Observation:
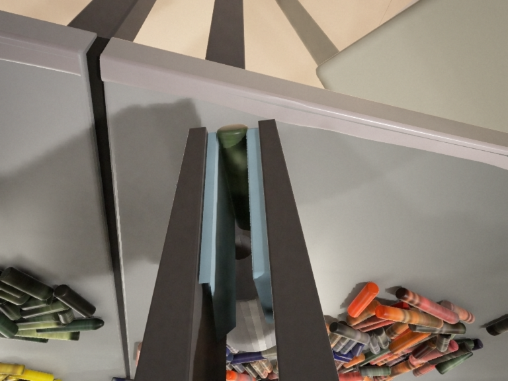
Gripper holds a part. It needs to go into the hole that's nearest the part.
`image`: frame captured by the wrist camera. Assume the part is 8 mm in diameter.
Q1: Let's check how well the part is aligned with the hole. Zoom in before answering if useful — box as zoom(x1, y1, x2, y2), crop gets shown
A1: zoom(180, 150, 320, 290)
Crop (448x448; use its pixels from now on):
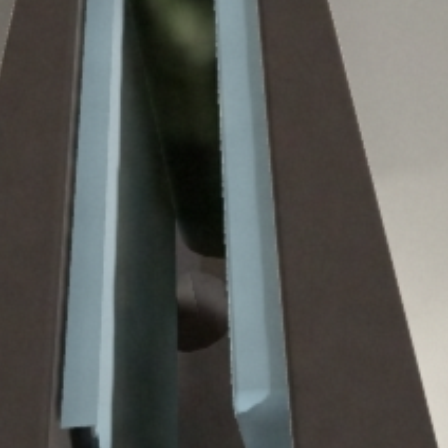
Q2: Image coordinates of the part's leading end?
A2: (224, 239)
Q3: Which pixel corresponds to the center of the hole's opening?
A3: (189, 310)
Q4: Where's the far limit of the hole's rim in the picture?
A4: (182, 272)
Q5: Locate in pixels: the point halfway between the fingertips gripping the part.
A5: (194, 55)
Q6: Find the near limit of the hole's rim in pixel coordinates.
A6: (196, 351)
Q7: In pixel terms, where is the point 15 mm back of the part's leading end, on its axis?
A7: (202, 118)
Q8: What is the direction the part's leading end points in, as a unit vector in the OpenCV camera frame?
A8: [0.12, 0.77, 0.62]
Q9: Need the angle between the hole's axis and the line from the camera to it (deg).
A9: 34
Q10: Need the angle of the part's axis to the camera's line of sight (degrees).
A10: 46
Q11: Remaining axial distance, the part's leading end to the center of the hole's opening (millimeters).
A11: 7.9 mm
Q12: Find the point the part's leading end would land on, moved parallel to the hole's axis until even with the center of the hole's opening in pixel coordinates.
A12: (232, 287)
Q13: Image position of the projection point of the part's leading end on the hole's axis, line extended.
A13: (178, 264)
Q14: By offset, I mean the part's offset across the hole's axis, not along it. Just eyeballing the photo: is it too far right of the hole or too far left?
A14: It's too far right.
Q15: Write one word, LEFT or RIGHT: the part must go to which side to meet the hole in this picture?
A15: LEFT
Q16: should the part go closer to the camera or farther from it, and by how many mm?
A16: closer to the camera, 1.7 mm
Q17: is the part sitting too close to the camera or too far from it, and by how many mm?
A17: too far from the camera, 1.7 mm
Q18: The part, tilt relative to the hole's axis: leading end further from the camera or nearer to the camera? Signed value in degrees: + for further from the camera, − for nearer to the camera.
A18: -8
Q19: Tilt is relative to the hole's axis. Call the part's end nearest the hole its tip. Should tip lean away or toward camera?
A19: away
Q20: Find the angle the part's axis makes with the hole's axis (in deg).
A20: 8
